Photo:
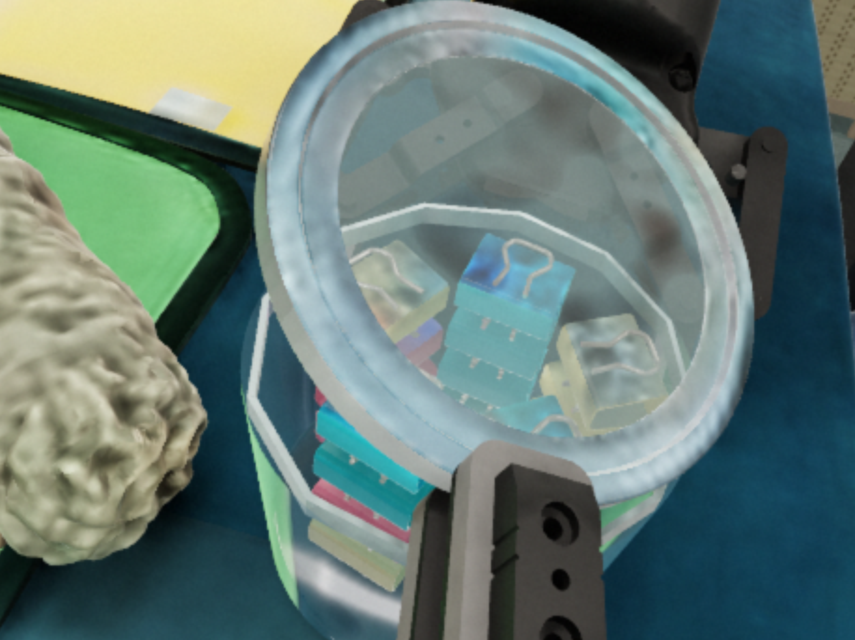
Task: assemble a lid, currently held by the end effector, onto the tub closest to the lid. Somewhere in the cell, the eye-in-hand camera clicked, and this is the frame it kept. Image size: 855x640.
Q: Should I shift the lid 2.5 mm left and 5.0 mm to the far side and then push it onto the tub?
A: Not yet. That move goes the wrong way. Tilt the lid's top 20 degrees left and 11 degrees to the far side, pivoting on its lower end. Shift the lid 2.5 mm left and 5.0 mm to the near side. Then guide it straight on.
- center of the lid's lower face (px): [529, 243]
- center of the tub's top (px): [484, 353]
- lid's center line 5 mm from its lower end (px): [541, 232]
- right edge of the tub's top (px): [694, 411]
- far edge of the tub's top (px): [526, 212]
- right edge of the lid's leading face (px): [730, 351]
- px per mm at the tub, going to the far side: 3.6
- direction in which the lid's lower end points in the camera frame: [-0.54, 0.41, 0.73]
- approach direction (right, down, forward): [-0.25, 0.69, 0.68]
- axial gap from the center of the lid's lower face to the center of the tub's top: 30.9 mm
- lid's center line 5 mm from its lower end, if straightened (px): [534, 225]
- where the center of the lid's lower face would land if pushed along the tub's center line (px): [500, 339]
